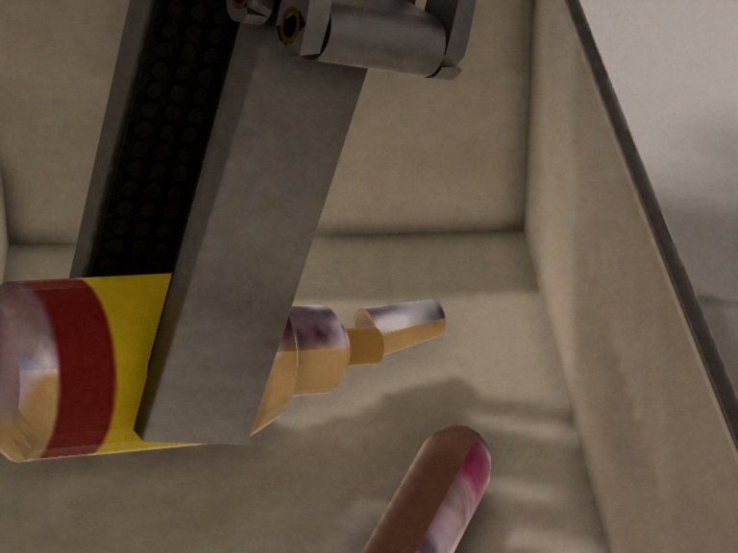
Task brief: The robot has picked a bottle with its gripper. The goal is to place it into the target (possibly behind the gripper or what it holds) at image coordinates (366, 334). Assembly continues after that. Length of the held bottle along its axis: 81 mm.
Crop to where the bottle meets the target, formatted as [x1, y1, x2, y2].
[250, 230, 450, 430]
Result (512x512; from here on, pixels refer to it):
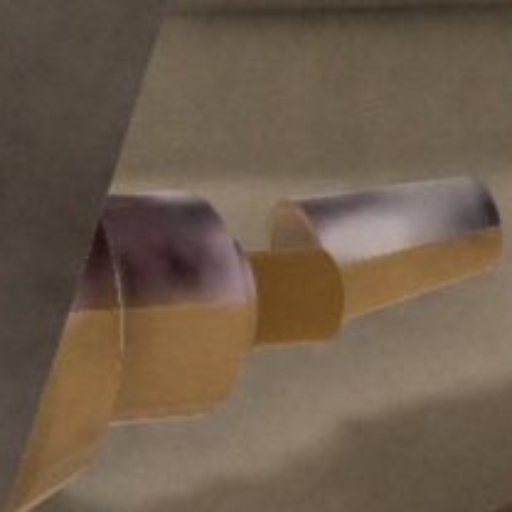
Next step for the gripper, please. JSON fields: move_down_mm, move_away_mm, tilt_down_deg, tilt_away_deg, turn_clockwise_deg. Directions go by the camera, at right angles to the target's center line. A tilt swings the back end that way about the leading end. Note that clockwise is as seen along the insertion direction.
{"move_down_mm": -2.6, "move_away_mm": 4.4, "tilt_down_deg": 8, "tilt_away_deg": 6, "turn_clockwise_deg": 0}
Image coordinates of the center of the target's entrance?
(297, 265)
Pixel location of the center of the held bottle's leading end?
(319, 294)
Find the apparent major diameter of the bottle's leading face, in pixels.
95 px
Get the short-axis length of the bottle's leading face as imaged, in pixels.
49 px
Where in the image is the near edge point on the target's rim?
(320, 259)
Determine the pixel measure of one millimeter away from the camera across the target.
5.4
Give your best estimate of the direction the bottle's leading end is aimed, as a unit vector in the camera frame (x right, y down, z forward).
[0.86, -0.05, 0.51]
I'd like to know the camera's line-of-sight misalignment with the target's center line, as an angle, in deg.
65 deg
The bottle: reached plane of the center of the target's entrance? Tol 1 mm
Yes
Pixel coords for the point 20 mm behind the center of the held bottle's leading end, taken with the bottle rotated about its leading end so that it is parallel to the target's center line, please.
(88, 350)
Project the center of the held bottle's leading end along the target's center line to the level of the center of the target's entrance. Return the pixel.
(328, 292)
